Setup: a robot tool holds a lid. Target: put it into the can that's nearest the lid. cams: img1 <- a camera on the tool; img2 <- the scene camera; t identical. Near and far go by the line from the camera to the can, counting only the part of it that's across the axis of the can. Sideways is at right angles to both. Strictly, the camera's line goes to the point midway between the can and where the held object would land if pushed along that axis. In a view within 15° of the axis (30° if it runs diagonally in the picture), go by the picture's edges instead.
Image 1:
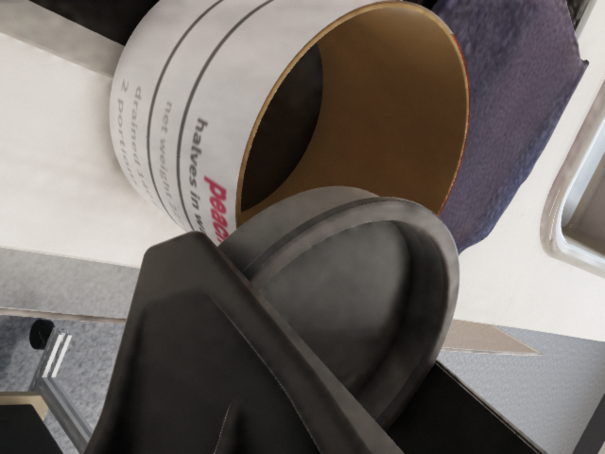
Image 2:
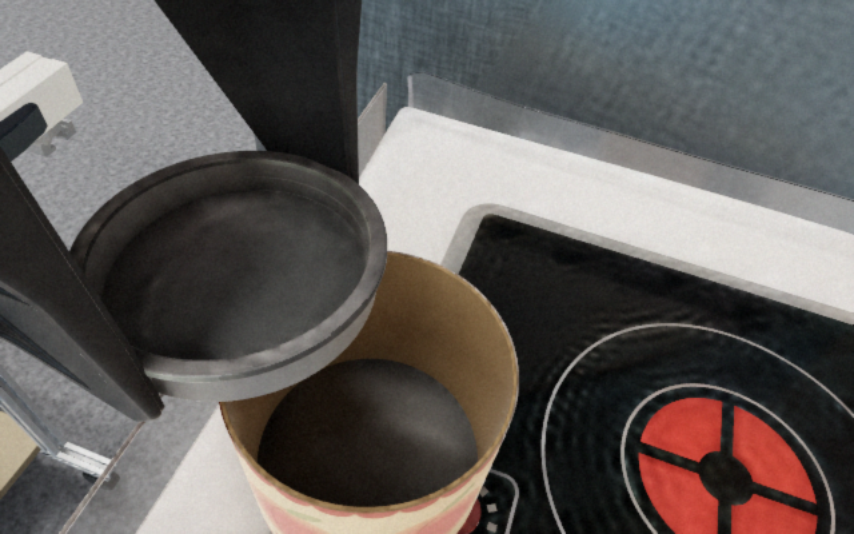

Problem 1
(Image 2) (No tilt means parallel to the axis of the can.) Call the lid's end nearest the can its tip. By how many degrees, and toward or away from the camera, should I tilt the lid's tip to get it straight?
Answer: 4 degrees, away from the camera.
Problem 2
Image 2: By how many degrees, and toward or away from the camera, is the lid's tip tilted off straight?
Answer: 4 degrees, toward the camera.
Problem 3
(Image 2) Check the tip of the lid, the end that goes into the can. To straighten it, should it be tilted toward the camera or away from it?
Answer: Away from it
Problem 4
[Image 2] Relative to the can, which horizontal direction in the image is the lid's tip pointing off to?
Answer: Right
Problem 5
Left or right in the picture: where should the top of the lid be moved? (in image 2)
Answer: Right
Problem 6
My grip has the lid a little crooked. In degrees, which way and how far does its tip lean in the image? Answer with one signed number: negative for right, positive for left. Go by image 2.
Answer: -2°
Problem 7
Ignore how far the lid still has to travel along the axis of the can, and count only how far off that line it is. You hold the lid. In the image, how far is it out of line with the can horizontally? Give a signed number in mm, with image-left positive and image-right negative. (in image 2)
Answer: +25.8 mm
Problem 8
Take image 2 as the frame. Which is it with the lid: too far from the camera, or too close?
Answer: Too far from the camera, 22.5 mm.
